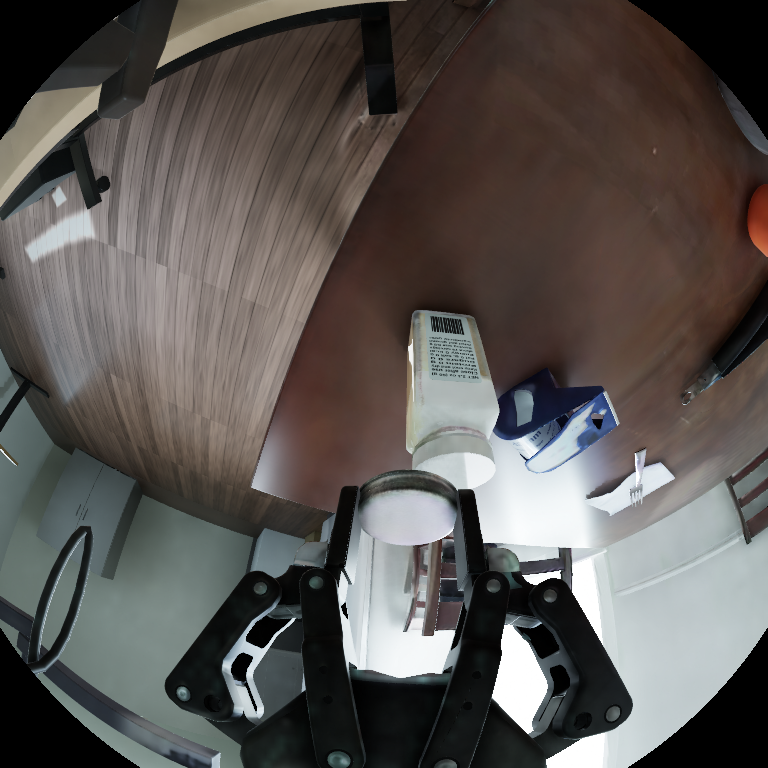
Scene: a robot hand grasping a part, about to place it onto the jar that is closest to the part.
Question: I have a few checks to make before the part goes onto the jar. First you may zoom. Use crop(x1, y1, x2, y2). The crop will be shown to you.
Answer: crop(170, 350, 490, 670)
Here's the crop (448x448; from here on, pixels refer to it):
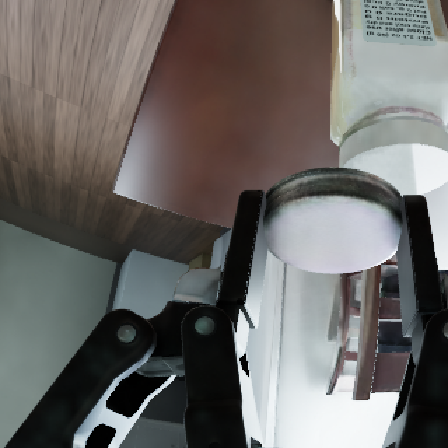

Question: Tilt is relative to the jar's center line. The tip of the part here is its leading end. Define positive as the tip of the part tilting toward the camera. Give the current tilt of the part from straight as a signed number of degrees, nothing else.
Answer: -13

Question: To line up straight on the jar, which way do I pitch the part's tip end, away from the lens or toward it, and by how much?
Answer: Toward the lens, 13°

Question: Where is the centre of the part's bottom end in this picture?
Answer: [333, 213]

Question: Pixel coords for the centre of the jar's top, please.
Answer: [397, 174]

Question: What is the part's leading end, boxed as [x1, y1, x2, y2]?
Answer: [261, 166, 405, 249]

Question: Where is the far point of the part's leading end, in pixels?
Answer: [337, 249]

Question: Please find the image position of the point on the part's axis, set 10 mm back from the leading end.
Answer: [332, 239]

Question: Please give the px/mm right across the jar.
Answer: 3.0

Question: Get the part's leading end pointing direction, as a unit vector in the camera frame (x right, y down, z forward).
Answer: [0.08, -0.53, 0.84]

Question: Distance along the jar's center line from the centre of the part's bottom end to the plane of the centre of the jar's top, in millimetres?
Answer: 14 mm

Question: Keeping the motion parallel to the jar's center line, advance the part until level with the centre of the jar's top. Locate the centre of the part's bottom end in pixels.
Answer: [333, 175]

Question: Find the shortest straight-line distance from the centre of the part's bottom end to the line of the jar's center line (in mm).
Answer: 21
